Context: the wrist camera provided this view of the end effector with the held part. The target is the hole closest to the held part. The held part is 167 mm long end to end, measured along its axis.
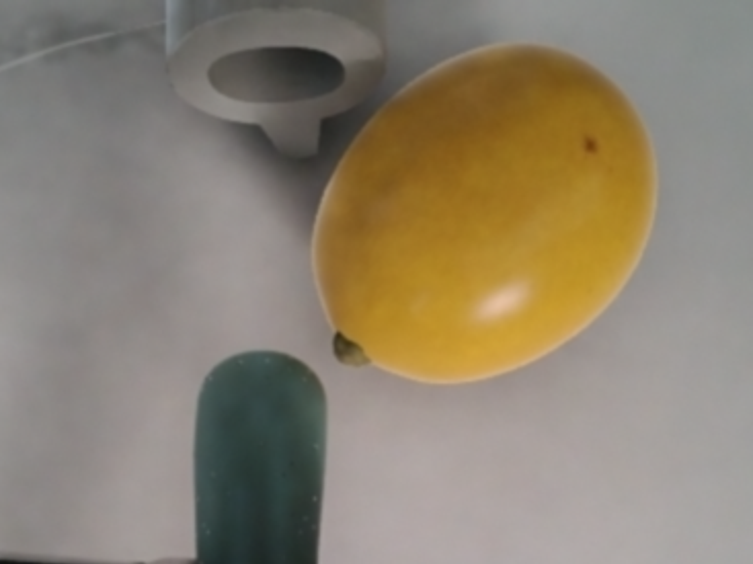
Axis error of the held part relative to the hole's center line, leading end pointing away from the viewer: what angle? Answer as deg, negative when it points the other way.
4

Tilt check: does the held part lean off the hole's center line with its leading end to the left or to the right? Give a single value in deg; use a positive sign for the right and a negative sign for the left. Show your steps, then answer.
Leading end at (266, 351)
30 mm back along its center line: (255, 513)
If it were straight, that would be at (266, 513)
The difference has a component of 10.0 px to the left
At about 5.4 px/mm, that's 10.0 / 5.4 = 1.9 mm
Its back end leans asin(1.9 / 30) = 4° that way, so its leading end points to the right
Final answer: 4

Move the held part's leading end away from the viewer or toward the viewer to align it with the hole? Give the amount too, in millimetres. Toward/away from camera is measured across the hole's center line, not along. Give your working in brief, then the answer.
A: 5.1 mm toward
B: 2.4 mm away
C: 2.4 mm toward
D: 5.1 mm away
Leading end at (266, 351), hole at (276, 76)
Gap along the axis ≈ 51.5 mm
Pushed straight in, it lands at (265, 69)
Its miss has a component of 6.6 px toward the viewer
Scale that way ≈ 2.79 px/mm
Offset = 6.6 / 2.79 = 2.4 mm
Final answer: B

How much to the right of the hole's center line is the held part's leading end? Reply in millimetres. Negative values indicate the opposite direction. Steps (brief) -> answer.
Leading end at (266, 351), hole at (276, 76)
Gap along the axis ≈ 51.5 mm
Pushed straight in, it lands at (265, 69)
Its miss has a component of 10.7 px to the left
Scale that way ≈ 5.41 px/mm
Offset = 10.7 / 5.41 = 2.0 mm
Final answer: -2.0
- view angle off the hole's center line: 63°
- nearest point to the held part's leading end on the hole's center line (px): (276, 353)
